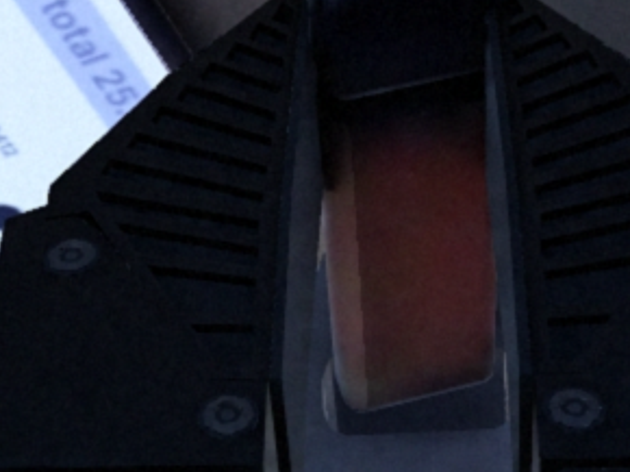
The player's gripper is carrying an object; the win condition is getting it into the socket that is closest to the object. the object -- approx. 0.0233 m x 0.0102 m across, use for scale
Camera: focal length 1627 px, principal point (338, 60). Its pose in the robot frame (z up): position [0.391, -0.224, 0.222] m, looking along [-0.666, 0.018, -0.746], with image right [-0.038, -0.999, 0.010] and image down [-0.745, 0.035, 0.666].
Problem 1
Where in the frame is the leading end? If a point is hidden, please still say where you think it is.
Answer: (415, 379)
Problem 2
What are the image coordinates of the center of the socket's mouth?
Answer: (418, 388)
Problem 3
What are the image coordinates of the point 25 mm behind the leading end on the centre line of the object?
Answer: (411, 266)
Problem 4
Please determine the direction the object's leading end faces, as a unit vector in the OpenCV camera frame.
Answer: [0.05, 0.75, 0.66]
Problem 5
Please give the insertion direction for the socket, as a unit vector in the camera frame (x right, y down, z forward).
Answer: [0.07, 0.74, 0.66]
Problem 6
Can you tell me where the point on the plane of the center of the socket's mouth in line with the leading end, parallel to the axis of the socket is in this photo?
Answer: (415, 387)
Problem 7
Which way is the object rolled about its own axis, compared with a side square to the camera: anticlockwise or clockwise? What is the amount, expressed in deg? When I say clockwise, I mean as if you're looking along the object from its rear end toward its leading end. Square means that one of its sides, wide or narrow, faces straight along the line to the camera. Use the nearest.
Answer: 16 degrees anticlockwise
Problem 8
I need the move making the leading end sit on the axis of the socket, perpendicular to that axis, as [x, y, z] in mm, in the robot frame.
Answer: [0.0, -0.4, 0.2]
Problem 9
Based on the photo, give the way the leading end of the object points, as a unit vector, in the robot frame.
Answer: [-1.00, -0.01, 0.01]
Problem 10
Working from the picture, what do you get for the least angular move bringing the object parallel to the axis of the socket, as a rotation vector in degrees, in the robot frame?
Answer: [0, -1, 1]
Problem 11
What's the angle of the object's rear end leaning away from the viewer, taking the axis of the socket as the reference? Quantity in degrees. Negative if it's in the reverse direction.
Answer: 1
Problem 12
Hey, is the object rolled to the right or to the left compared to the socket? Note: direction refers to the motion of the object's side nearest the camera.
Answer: Right
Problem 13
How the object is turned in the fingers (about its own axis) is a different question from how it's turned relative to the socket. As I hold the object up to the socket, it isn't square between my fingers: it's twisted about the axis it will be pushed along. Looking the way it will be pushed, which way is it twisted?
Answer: Counterclockwise
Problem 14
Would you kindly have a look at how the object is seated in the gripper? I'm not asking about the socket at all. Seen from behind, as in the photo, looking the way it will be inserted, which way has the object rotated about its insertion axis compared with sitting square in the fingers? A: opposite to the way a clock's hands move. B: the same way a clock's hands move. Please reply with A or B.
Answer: A
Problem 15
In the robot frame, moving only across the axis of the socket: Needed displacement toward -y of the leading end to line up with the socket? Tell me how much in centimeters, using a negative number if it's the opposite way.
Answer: 0.0
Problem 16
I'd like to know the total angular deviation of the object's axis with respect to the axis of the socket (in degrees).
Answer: 1
